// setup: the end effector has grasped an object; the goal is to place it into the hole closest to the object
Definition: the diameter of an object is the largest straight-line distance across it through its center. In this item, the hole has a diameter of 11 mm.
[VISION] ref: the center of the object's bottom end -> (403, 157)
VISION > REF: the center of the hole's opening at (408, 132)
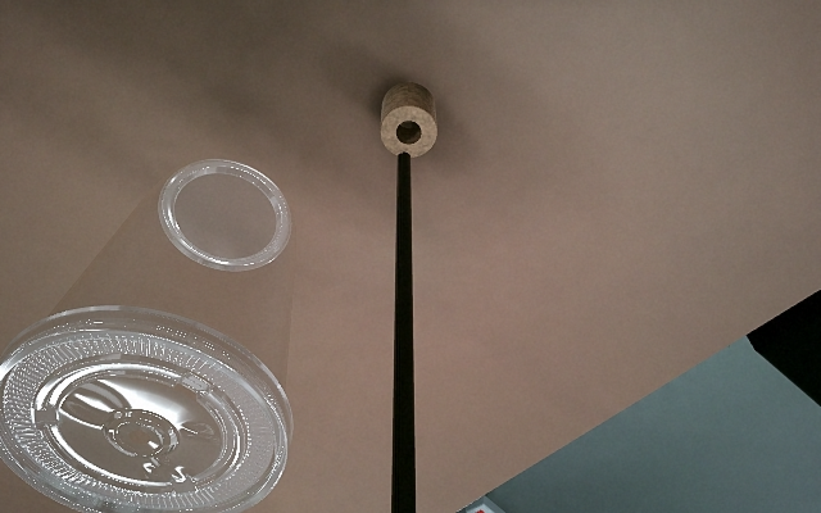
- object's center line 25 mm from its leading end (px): (403, 190)
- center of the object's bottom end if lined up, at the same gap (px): (408, 149)
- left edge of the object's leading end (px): (396, 158)
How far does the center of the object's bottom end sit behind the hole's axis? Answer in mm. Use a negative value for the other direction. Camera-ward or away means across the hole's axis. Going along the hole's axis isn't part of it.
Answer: 4.1
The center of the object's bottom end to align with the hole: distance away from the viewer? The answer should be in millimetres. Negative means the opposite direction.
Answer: -4.1
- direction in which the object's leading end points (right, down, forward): [-0.01, -0.61, 0.79]
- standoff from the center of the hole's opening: 15.3 mm
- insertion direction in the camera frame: [-0.01, -0.58, 0.81]
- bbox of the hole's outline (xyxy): [395, 120, 421, 144]
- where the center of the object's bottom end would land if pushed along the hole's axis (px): (404, 141)
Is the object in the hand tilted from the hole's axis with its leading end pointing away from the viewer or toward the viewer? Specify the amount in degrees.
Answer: toward, 2°
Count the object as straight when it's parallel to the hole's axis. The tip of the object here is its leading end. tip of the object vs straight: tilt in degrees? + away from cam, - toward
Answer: -2°
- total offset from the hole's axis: 4.6 mm
